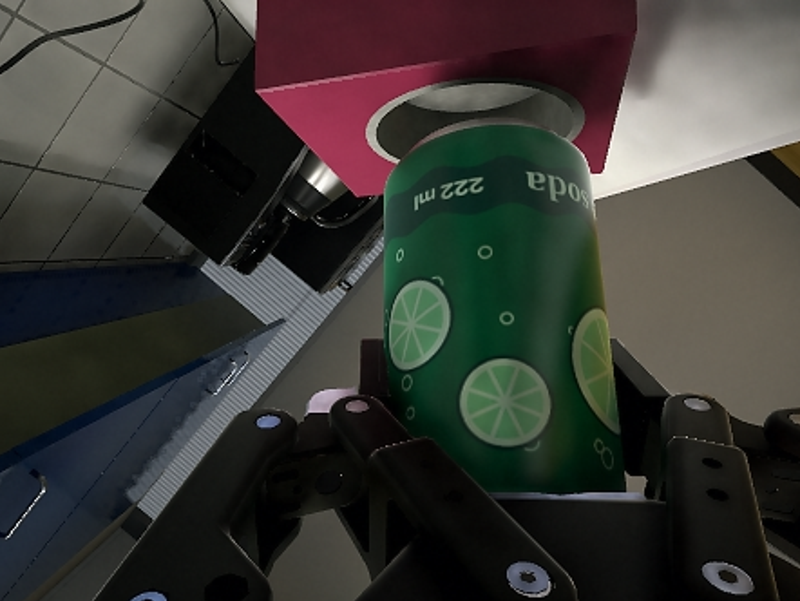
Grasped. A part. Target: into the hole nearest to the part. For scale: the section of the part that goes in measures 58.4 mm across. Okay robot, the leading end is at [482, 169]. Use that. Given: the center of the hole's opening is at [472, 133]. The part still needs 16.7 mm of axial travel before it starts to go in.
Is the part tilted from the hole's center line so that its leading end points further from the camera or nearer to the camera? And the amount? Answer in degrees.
12° further
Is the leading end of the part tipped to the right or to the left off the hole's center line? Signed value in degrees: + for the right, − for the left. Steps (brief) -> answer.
Leading end at [482, 169]
50 mm back along its center line: [491, 330]
If it were straight, that would be at [484, 338]
The difference has a component of 7.1 px to the right
At about 3.65 px/mm, that's 7.1 / 3.65 = 1.9 mm
Its rear end leans asin(1.9 / 50) = 2° that way, so its leading end points to the left
Answer: -2
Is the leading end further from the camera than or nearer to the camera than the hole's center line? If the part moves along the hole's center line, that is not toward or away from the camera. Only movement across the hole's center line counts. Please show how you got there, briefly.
Leading end at [482, 169], hole at [472, 133]
Gap along the axis ≈ 16.7 mm
Pushed straight in, it lands at [481, 114]
Its miss has a component of 18.5 px nearer to the camera
Scale that way ≈ 1.45 px/mm
Offset = 18.5 / 1.45 = 12.8 mm
Answer: nearer
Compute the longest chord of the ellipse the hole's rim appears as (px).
199
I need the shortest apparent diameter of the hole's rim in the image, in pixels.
85
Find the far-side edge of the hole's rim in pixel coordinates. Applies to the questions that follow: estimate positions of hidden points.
[473, 169]
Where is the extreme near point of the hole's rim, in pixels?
[470, 84]
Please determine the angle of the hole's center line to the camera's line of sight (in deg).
66
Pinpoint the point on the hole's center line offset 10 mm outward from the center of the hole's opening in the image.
[472, 164]
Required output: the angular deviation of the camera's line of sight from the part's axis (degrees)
57
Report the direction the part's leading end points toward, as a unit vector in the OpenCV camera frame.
[0.01, -0.96, 0.29]
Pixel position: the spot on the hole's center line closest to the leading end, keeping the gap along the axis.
[472, 184]
